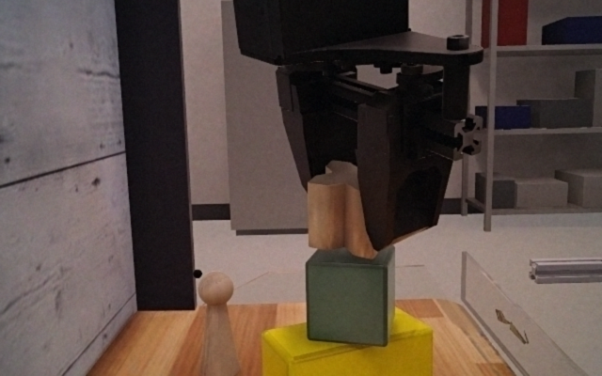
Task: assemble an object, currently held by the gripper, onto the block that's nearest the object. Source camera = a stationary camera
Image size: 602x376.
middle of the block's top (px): [352, 252]
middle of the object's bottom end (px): [351, 238]
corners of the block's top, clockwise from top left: [322, 240], [395, 243], [387, 265], [304, 261]
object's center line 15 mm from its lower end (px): [352, 201]
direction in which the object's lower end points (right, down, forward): [0.02, 0.92, 0.39]
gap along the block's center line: 5 mm
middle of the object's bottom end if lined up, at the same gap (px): [352, 238]
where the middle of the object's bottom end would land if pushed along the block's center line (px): [351, 252]
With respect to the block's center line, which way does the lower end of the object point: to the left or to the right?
left
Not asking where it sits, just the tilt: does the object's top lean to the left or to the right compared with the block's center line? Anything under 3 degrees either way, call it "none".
none
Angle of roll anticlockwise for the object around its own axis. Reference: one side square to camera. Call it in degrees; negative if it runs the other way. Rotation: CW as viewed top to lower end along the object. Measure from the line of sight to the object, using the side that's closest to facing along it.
-18
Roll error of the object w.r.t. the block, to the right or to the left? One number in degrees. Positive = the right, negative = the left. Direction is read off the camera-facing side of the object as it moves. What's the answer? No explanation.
-9
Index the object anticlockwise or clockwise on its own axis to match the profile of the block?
anticlockwise
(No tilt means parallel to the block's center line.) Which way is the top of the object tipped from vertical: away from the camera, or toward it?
toward
